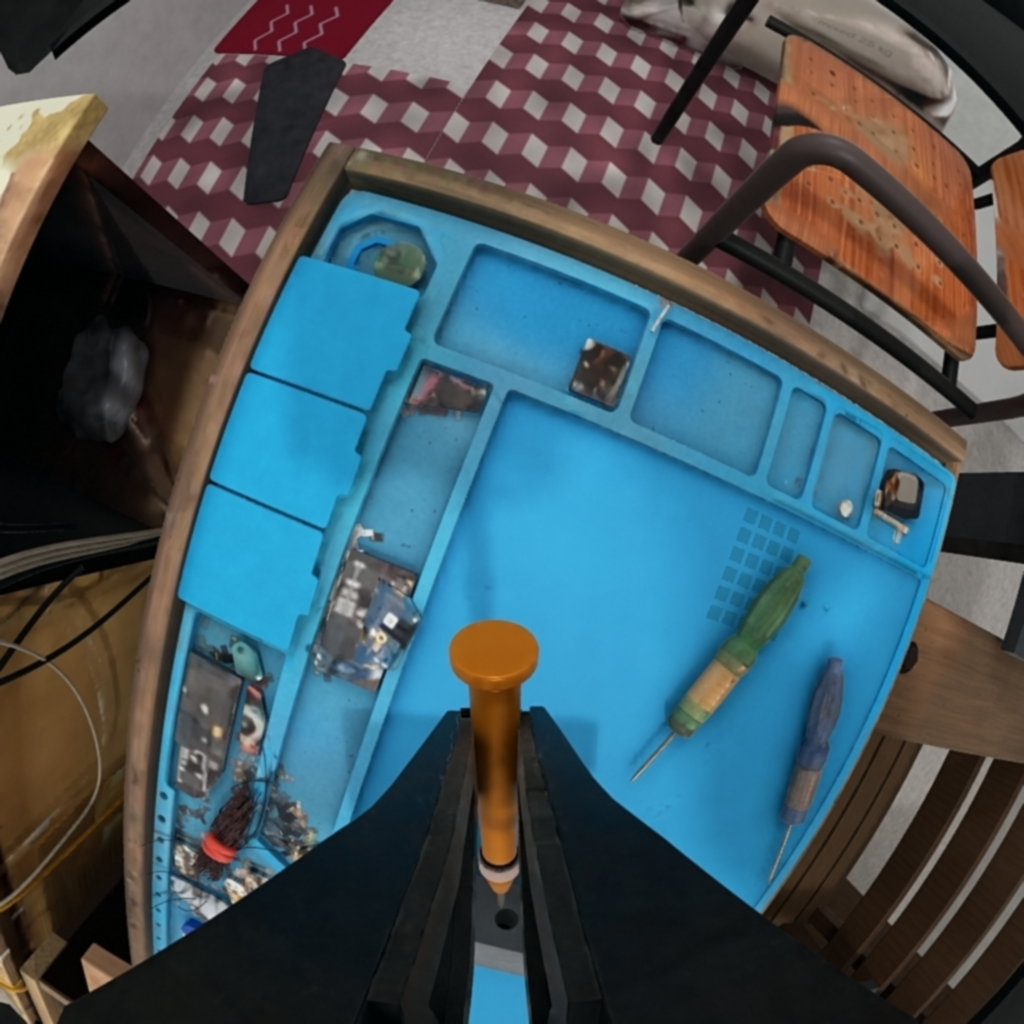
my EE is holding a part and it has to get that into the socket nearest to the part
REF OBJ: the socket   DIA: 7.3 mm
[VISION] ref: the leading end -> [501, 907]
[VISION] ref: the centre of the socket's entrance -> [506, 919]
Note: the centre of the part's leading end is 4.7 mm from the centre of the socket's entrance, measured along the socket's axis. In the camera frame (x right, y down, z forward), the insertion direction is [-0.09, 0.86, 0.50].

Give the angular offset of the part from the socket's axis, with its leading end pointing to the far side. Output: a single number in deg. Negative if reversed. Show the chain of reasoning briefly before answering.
If it were straight, the part would be seen about 17° from end-on
It's seen about 19° from end-on
Its tail end leans 19 - 17 = 2° to the far side, so its leading end points to the near side
So: -2
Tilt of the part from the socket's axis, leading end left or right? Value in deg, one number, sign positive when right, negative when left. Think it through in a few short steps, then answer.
Leading end at [501, 907]
50 mm back along its center line: [499, 838]
If it were straight, that would be at [517, 848]
The difference has a component of 20.6 px left
At about 4.43 px/mm, that's 20.6 / 4.43 = 4.7 mm
Its tail end leans asin(4.7 / 50) = 5° that way, so its leading end points right
So: 5
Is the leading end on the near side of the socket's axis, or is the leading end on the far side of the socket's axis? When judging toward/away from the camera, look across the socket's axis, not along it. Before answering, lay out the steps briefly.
Leading end at [501, 907], socket at [506, 919]
Gap along the axis ≈ 4.7 mm
Pushed straight in, it lands at [500, 911]
Its miss has a component of 6.2 px to the far side
Scale that way ≈ 2.86 px/mm
Offset = 6.2 / 2.86 = 2.2 mm
So: Far side
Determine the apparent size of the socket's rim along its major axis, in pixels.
24 px
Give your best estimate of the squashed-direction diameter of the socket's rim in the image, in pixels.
21 px
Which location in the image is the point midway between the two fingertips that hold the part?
[496, 734]
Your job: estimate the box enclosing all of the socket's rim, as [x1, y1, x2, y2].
[494, 908, 518, 929]
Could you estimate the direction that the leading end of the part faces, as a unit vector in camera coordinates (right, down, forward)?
[0.00, 0.89, 0.46]
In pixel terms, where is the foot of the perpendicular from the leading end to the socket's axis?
[507, 915]
